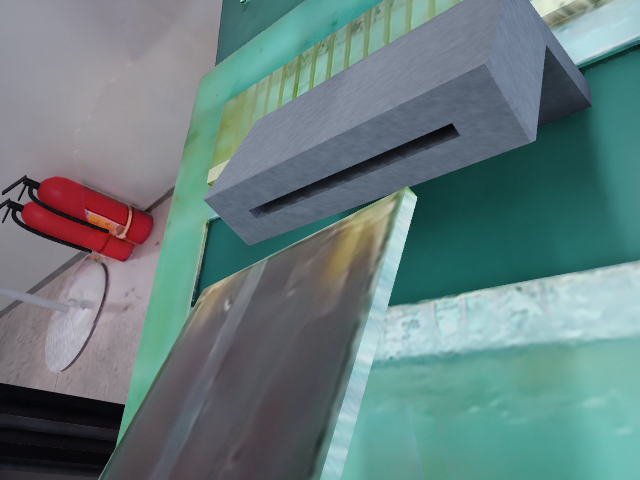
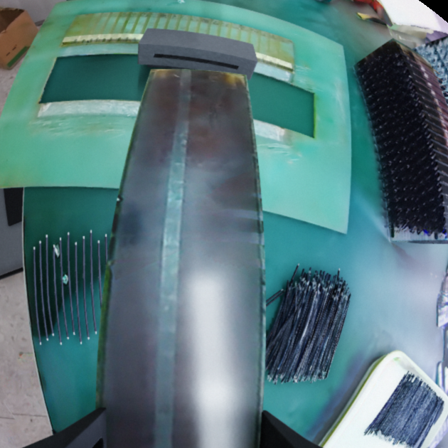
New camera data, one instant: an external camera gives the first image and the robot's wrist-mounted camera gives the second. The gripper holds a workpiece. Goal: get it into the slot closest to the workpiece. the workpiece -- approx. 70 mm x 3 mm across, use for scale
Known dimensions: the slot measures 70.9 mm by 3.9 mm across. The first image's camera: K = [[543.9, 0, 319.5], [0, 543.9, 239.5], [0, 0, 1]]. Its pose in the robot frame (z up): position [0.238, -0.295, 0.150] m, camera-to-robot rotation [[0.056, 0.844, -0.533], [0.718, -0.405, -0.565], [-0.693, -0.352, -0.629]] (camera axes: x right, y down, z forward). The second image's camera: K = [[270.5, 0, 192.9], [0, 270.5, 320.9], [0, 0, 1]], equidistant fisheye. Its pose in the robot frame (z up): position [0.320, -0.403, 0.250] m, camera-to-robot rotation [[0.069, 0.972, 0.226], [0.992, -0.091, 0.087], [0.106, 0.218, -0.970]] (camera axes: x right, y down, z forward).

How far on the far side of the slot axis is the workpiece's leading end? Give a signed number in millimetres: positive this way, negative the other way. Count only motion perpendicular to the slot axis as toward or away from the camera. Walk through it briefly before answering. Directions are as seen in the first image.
The first image: leading end at (290, 250), slot at (338, 178)
The second image: leading end at (198, 71), slot at (196, 59)
Let g be the gap along the axis, d the offset away from the first image's camera, and s the offset to the right in the first image
s ≈ -3.0 mm
In the first image it looks 19.1 mm out along the axis: 0.69 g + 0.72 d + 0.01 s = 19.1
In the second image it looks 2.8 mm across the axis (right is positive): -0.88 d + 0.47 s = 2.8
Solving: g = 32.7 mm, d = -4.8 mm
Answer: -4.8
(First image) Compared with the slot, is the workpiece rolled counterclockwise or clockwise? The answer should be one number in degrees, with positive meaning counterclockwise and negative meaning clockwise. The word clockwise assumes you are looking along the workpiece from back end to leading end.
6
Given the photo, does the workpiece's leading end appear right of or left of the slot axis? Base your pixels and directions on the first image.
left
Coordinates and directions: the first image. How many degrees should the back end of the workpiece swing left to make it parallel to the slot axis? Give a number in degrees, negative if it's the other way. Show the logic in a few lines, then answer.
Leading end at (290, 250)
30 mm back along its center line: (238, 366)
If it were straight, that would be at (235, 364)
The difference has a component of 3.8 px right
At about 5.28 px/mm, that's 3.8 / 5.28 = 0.7 mm
Its back end leans asin(0.7 / 30) = 1° that way, so its leading end points left
Answer: 1
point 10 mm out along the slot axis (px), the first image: (327, 203)
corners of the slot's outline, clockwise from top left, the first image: (248, 210), (452, 123), (460, 135), (256, 219)
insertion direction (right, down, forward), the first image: [0.32, -0.70, 0.64]
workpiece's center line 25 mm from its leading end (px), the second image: (197, 87)
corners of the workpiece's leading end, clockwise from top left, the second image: (151, 68), (246, 75), (245, 78), (151, 71)
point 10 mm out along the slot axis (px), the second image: (195, 64)
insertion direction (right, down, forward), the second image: [0.05, -0.98, 0.17]
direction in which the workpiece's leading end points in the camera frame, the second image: [0.04, -0.99, 0.14]
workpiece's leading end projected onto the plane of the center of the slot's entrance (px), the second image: (200, 55)
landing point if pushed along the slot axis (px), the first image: (334, 161)
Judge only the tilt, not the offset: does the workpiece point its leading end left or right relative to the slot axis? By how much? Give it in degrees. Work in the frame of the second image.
0 degrees
